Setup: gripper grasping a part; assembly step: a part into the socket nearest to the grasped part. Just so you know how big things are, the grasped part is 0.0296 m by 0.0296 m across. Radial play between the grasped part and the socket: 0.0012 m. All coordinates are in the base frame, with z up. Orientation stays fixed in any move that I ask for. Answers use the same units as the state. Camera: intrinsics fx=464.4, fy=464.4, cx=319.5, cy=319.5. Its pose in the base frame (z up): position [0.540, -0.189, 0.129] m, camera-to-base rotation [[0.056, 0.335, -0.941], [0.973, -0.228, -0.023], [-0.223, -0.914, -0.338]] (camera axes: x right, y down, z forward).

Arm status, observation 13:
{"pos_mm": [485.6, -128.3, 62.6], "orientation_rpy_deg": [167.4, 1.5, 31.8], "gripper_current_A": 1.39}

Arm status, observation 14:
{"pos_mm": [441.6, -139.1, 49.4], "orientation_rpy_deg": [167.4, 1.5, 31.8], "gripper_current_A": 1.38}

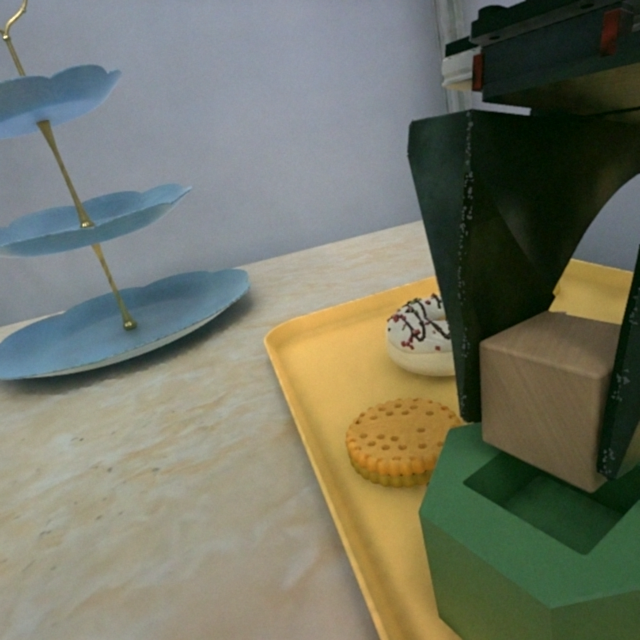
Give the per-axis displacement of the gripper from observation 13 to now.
[-44.0, -10.8, -13.2]

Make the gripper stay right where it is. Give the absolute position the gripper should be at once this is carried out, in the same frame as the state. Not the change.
[441.6, -139.1, 49.4]

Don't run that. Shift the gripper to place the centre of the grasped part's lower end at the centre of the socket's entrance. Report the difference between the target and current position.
[9.4, -7.5, -2.7]
